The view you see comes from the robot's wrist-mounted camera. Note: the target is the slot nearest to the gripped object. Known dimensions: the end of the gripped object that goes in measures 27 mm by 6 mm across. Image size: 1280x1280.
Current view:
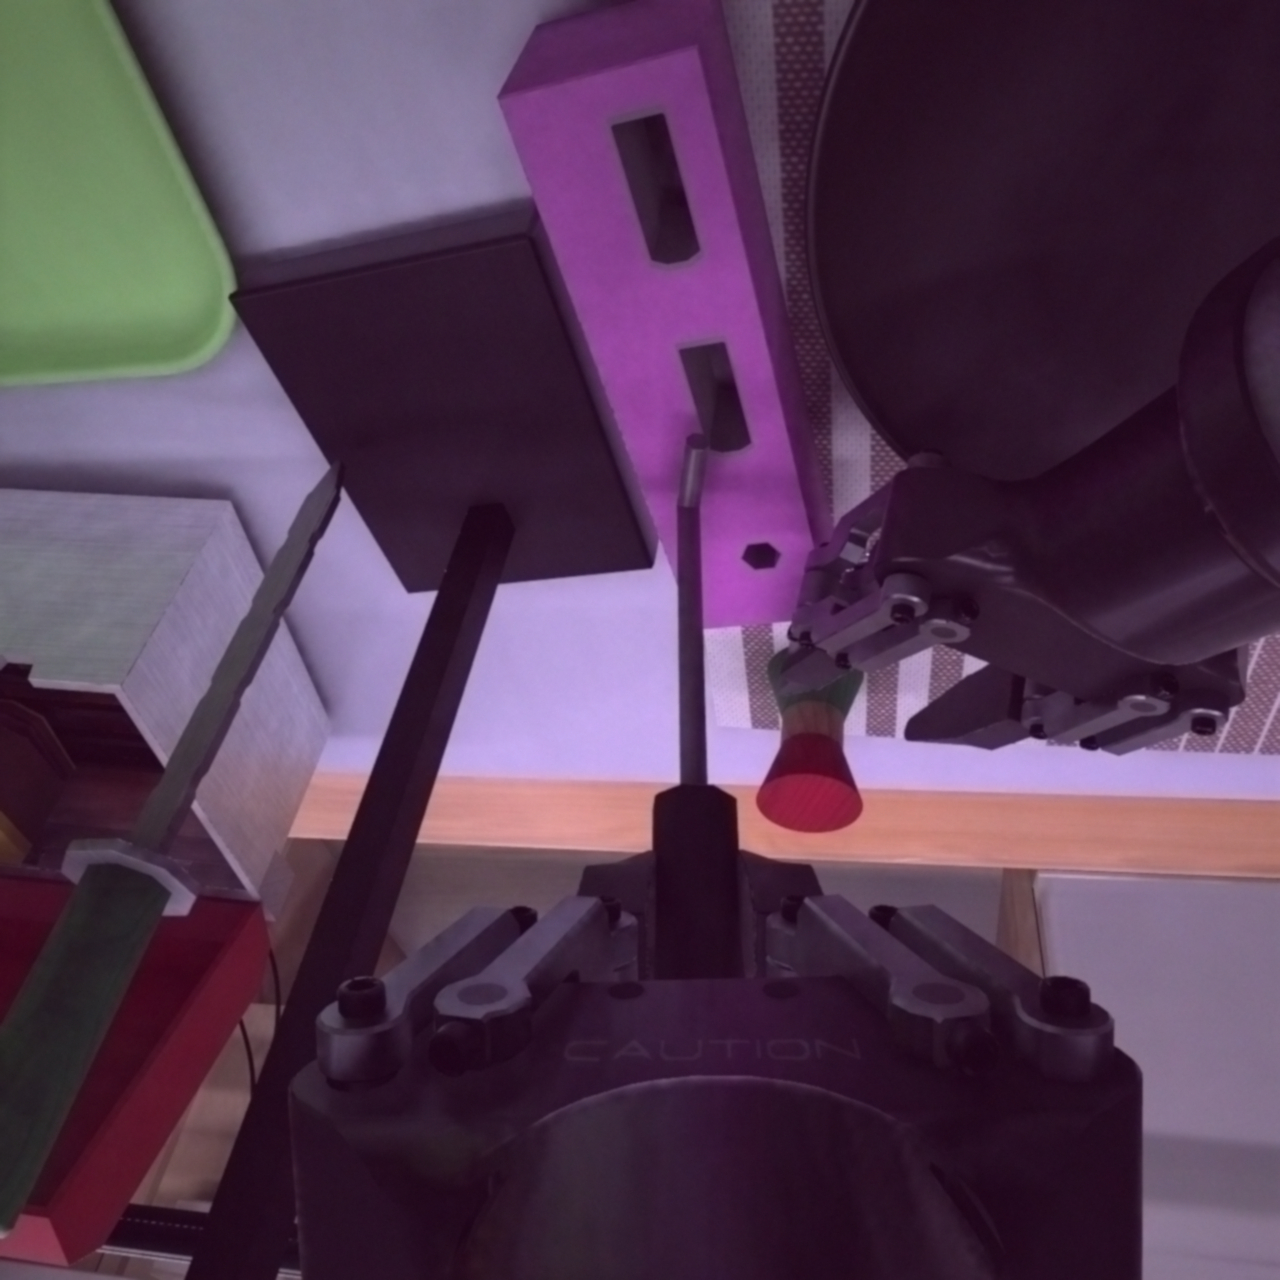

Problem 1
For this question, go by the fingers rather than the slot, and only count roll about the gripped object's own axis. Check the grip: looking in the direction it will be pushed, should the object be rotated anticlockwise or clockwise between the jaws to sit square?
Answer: It should be rotated anticlockwise between the jaws.

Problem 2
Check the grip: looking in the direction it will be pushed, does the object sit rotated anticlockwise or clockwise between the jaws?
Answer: It sits rotated clockwise between the jaws.

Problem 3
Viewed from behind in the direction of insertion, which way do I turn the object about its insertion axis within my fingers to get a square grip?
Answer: Anticlockwise

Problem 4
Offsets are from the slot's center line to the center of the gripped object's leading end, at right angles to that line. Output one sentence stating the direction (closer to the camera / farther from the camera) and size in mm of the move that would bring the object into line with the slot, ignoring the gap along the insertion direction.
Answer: Move it 18.6 mm closer to the camera.

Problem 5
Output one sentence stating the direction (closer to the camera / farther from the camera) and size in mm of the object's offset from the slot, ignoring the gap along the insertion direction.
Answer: The object is 18.6 mm farther from the camera.

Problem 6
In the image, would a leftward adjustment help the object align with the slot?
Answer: No

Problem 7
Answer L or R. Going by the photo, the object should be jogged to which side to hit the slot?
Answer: R

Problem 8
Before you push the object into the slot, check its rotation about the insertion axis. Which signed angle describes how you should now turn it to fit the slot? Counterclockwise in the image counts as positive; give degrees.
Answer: +21°

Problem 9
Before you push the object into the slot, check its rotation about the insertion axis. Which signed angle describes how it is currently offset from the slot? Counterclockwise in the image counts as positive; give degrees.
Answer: -21°

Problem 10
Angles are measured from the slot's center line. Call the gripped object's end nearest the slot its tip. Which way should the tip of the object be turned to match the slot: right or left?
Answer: Right

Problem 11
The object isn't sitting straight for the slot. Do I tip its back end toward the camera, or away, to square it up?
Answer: Toward

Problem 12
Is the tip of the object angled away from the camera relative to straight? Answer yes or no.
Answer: no

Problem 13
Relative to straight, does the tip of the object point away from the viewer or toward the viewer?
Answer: toward
